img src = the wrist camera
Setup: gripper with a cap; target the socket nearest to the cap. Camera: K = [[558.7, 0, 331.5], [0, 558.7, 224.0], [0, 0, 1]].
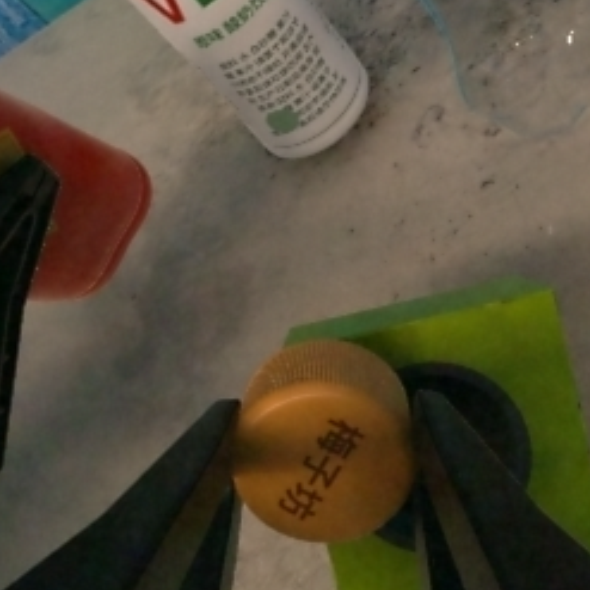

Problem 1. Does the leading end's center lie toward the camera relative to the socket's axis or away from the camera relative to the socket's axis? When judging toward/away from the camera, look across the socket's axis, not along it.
Toward

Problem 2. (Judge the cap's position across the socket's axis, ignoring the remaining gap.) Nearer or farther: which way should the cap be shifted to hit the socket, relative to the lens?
Farther

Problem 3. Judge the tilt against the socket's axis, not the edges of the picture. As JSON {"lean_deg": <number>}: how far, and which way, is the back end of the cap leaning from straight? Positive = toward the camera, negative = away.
{"lean_deg": -13}
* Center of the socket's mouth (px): [434, 458]
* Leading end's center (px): [325, 414]
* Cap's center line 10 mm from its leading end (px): [323, 449]
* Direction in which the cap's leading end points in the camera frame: [0.02, -0.25, 0.97]
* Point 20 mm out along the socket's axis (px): [455, 513]
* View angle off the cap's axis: 33°
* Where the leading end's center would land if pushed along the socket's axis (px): [326, 399]
